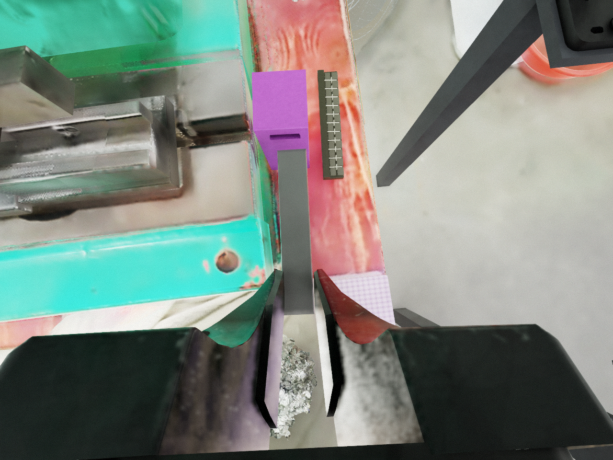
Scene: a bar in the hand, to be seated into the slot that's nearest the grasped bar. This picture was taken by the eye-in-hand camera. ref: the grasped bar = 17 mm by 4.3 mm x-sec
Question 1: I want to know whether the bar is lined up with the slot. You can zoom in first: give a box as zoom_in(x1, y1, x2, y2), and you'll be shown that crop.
zoom_in(200, 100, 360, 260)
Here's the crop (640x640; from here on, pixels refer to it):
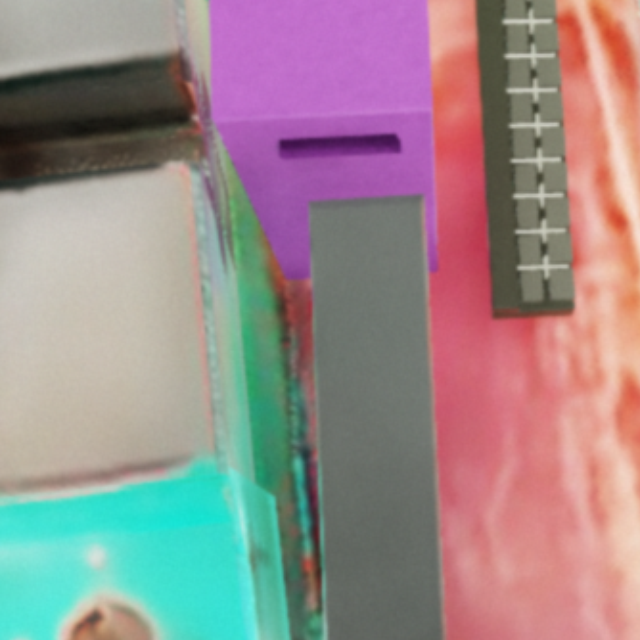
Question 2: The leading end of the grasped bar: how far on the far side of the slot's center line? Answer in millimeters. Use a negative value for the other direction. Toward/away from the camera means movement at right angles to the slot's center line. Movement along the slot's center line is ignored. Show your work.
Leading end at (366, 199), slot at (338, 146)
Gap along the axis ≈ 12.4 mm
Pushed straight in, it lands at (363, 119)
Its miss has a component of 26.8 px nearer to the camera
Scale that way ≈ 3.04 px/mm
Offset = 26.8 / 3.04 = 8.8 mm
Answer: -8.8
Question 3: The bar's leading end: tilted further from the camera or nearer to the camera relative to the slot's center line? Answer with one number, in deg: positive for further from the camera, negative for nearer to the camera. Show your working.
If it were straight, the bar would be seen about 67° from end-on
It's seen about 66° from end-on
Its tail end leans 67 - 66 = 1° nearer to the camera, so its leading end points further from the camera
Answer: 1
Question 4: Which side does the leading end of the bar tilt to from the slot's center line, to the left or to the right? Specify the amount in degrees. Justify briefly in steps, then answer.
Leading end at (366, 199)
50 mm back along its center line: (381, 536)
If it were straight, that would be at (379, 537)
The difference has a component of 1.6 px to the right
At about 7.05 px/mm, that's 1.6 / 7.05 = 0.2 mm
Its tail end leans asin(0.2 / 50) = 0° that way
Answer: 0°
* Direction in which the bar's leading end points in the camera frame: [-0.05, -0.99, 0.13]
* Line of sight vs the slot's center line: 65°
